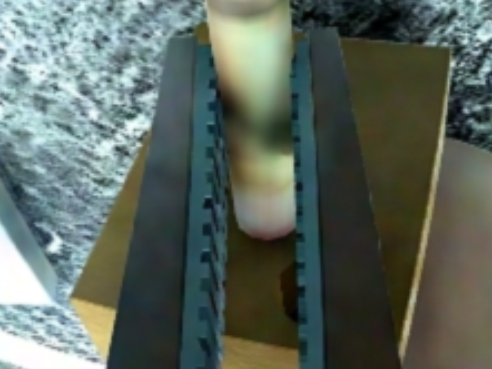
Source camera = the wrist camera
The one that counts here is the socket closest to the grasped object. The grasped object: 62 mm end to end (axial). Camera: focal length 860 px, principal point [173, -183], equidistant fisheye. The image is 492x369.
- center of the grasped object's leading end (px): [269, 217]
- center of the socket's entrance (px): [315, 289]
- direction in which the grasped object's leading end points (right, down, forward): [0.13, 0.89, 0.44]
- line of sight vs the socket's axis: 28 deg
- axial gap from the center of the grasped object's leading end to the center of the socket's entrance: 0.4 mm
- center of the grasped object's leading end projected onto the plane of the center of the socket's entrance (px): [269, 218]
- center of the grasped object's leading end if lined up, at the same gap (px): [315, 288]

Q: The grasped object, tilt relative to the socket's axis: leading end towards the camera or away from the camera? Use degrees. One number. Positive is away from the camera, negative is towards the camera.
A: -4

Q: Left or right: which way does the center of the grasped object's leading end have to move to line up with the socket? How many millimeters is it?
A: 7.1 mm right

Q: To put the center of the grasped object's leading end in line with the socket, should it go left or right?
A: right

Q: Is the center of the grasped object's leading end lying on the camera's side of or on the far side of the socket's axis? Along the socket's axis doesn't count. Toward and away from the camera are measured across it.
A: far side

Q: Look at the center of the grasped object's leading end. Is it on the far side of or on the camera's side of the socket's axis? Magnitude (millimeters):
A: 17.2 mm to the far side
